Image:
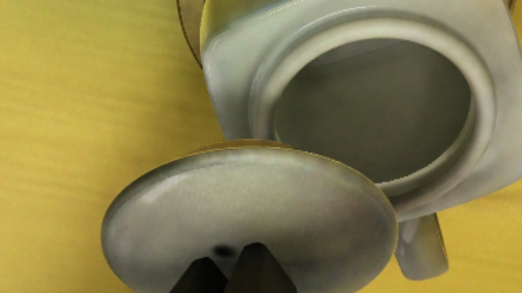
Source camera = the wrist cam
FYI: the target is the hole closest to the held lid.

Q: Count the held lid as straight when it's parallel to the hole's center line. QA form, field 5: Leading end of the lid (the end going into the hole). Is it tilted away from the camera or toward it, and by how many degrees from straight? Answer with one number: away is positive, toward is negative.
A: -14°
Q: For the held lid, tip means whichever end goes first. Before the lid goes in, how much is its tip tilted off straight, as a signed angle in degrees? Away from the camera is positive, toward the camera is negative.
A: -14°
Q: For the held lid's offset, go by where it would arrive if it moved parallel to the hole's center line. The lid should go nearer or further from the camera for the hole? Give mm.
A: Nearer, 6 mm.
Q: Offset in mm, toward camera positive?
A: -6 mm
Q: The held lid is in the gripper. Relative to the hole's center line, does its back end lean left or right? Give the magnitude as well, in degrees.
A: Right, 2 degrees
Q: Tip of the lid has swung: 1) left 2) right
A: 1
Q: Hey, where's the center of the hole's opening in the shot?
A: (374, 129)
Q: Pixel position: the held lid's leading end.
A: (245, 197)
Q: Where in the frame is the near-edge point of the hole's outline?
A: (373, 38)
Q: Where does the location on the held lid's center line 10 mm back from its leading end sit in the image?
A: (247, 240)
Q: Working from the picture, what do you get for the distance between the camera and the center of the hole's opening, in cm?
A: 15.1 cm
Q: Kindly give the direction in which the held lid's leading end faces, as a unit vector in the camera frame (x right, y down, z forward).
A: [0.01, -0.73, 0.68]
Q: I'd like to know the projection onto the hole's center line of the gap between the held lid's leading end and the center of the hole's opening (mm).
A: 12 mm
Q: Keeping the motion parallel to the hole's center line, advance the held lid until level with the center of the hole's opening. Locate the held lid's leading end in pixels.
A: (247, 161)
